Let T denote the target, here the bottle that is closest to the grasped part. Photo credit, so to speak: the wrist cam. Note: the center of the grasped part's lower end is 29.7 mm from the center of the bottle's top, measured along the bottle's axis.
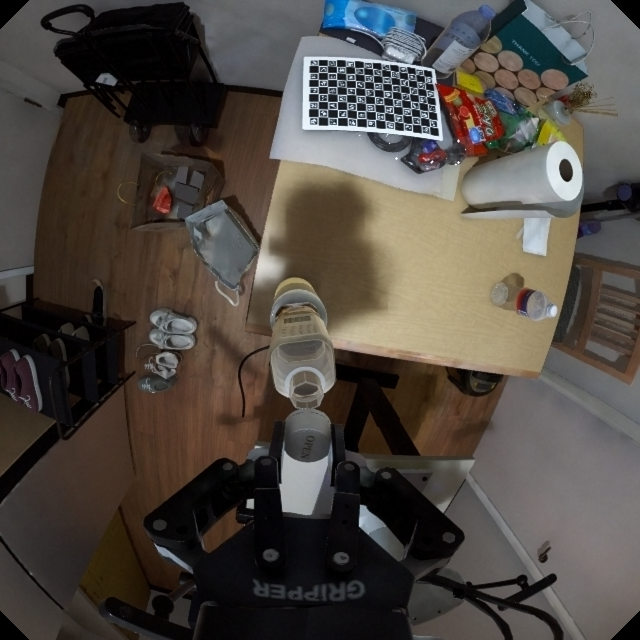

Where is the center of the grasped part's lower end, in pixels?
x=307, y=426
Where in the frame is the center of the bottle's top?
x=306, y=396
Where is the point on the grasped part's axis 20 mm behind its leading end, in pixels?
x=307, y=446
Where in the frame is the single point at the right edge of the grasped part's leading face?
x=331, y=424
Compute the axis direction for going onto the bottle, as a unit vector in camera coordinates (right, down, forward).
[-0.10, -0.25, 0.96]
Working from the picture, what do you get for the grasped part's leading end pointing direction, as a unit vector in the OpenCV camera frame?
[-0.02, -0.32, 0.95]
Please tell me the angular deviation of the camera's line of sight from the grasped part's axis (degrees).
39°
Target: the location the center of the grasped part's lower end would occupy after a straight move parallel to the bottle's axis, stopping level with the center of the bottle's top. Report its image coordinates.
x=305, y=404
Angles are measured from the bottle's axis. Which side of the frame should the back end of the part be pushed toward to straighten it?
Right
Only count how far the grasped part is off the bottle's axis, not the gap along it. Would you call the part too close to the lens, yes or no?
No
